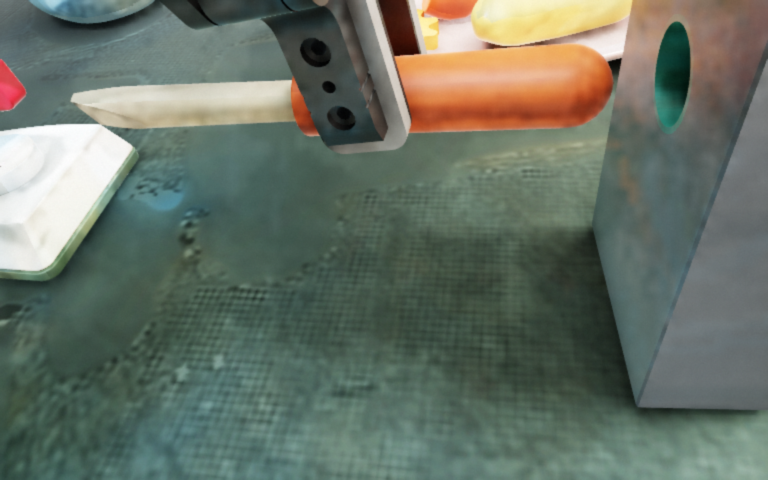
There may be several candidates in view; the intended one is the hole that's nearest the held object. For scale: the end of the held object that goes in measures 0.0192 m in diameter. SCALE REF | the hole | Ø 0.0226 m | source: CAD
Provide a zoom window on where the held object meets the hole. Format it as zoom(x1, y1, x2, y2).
zoom(298, 0, 768, 470)
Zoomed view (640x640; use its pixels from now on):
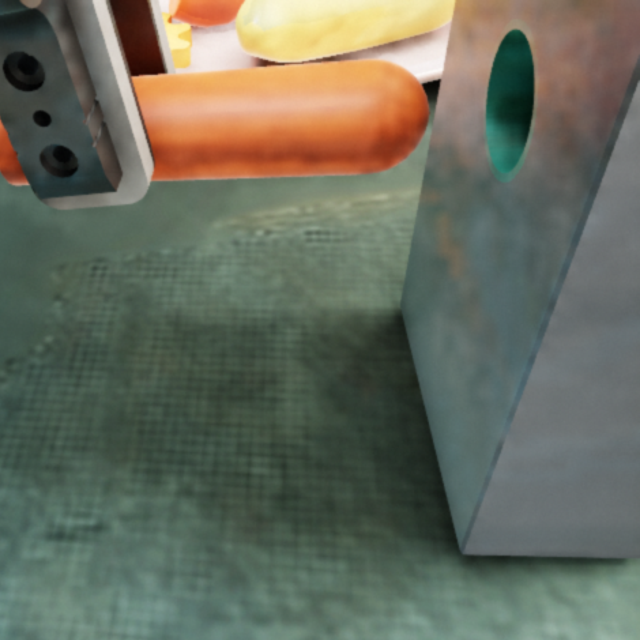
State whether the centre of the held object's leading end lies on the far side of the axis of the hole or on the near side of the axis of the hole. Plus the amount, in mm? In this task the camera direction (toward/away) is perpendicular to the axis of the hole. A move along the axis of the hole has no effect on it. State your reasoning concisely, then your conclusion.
Leading end at [429, 114], hole at [508, 103]
Gap along the axis ≈ 11.9 mm
Pushed straight in, it lands at [505, 110]
Its miss has a component of 2.5 px to the far side
Scale that way ≈ 2.1 px/mm
Offset = 2.5 / 2.1 = 1.2 mm
Answer: 1.2 mm to the far side
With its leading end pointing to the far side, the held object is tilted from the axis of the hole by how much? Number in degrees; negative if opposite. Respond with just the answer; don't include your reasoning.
-9
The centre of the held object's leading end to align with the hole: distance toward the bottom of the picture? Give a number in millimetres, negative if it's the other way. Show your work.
Leading end at [429, 114], hole at [508, 103]
Gap along the axis ≈ 11.9 mm
Pushed straight in, it lands at [505, 110]
Its miss has a component of 7.0 px toward the bottom of the picture
Scale that way ≈ 6.34 px/mm
Offset = 7.0 / 6.34 = 1.1 mm
Answer: -1.1
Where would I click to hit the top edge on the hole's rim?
[512, 29]
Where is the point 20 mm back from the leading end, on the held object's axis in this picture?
[306, 120]
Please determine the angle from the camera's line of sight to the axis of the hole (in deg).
72
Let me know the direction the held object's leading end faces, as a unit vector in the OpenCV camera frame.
[0.95, 0.03, -0.30]
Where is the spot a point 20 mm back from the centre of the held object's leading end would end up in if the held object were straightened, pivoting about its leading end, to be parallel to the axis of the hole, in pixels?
[306, 121]
